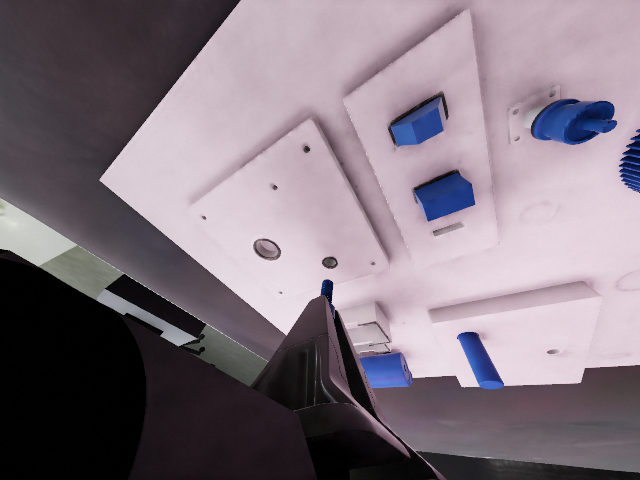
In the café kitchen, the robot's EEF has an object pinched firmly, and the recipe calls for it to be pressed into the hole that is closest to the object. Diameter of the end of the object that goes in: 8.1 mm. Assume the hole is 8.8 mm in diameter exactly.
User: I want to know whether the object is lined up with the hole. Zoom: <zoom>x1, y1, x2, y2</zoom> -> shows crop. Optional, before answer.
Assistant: <zoom>290, 220, 390, 320</zoom>
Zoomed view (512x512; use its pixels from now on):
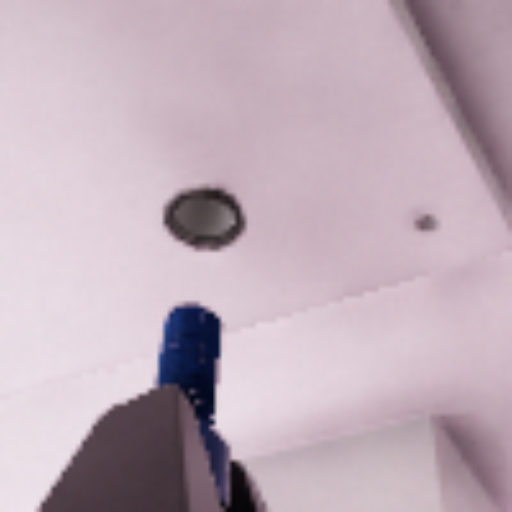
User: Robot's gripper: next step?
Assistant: Move the object 3.7 mm towards the camera. Then slide it straight in.
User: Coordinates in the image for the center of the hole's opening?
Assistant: (204, 218)
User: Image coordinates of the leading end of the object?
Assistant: (193, 322)
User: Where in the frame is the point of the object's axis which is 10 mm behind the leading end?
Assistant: (186, 380)
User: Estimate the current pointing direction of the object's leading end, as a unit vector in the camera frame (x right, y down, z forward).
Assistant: [0.12, -0.58, 0.81]
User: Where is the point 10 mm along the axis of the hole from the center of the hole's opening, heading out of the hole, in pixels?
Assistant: (197, 267)
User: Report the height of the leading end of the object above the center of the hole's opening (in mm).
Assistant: 16.8 mm
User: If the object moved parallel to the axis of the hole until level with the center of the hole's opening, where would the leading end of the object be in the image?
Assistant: (204, 236)
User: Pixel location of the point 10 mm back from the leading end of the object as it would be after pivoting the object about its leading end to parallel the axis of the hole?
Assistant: (186, 381)
